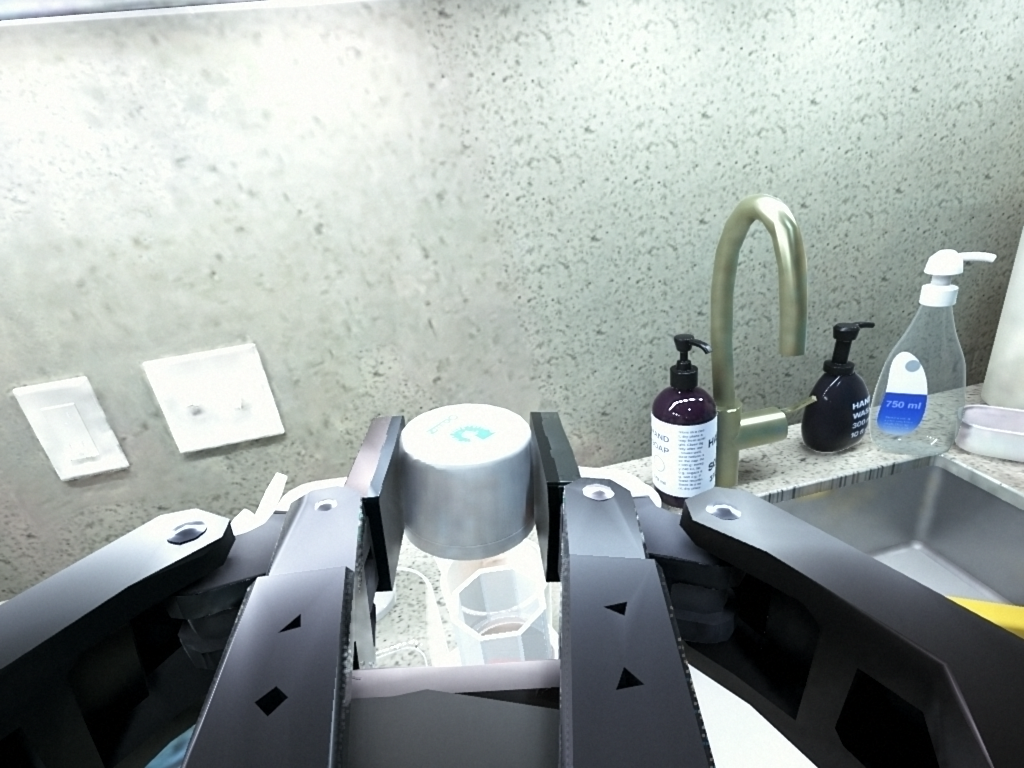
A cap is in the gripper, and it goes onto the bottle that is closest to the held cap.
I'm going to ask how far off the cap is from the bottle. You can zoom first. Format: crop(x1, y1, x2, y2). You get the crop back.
crop(290, 398, 660, 768)
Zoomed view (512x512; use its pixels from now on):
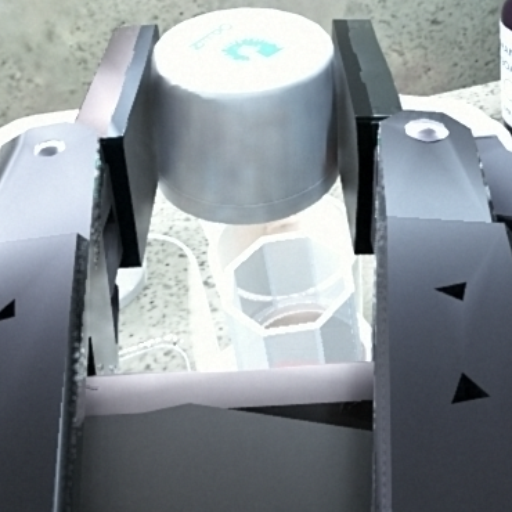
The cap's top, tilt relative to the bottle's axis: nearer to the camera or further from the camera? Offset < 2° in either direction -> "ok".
ok
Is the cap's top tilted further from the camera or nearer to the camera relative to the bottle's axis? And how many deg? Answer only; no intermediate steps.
nearer, 1°
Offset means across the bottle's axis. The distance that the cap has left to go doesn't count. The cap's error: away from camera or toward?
Toward the camera.
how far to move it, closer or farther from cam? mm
farther, 3.8 mm
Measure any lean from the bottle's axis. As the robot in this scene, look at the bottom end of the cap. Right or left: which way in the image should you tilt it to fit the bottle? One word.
right
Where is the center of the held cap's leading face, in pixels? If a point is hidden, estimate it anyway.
[249, 161]
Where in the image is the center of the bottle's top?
[288, 279]
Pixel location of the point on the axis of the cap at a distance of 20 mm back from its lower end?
[244, 62]
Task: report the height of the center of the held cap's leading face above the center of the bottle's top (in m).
0.0323 m
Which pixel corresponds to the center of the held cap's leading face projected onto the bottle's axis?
[264, 145]
